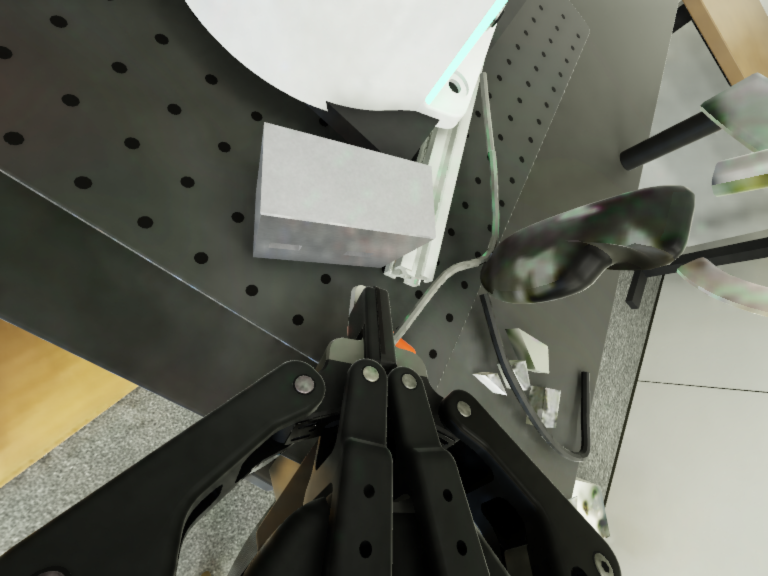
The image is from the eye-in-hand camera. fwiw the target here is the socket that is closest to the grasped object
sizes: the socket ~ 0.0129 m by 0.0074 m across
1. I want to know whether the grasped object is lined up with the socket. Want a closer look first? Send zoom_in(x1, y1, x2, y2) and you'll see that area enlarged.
zoom_in(300, 220, 400, 320)
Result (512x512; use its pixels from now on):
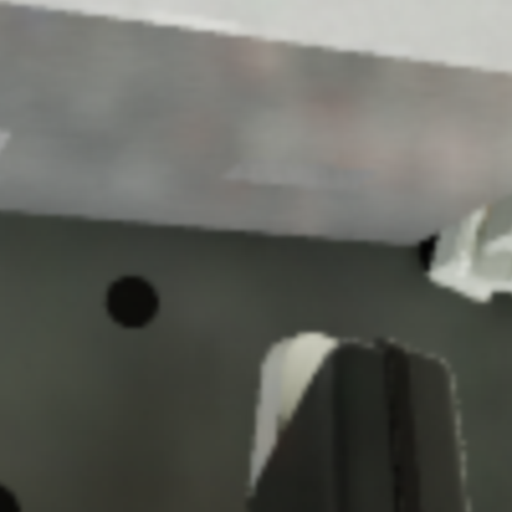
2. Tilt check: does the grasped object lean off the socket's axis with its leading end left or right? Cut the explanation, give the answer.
Right
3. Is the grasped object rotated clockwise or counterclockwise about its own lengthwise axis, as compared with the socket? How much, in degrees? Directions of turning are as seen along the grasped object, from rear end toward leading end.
19.2° clockwise
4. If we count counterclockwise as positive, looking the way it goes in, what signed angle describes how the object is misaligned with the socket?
-19.2°
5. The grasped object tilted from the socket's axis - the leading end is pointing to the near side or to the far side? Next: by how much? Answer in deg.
9.0° to the far side
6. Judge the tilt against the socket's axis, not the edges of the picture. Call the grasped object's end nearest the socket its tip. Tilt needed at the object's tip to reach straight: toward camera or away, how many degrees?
Toward, 9.0°
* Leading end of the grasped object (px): [314, 338]
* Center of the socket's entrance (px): [300, 174]
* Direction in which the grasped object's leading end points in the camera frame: [0.07, -0.94, 0.33]
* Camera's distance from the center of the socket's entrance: 14.5 cm
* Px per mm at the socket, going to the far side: 3.1
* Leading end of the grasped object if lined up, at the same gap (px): [302, 340]
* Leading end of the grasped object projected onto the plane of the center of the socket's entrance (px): [311, 172]
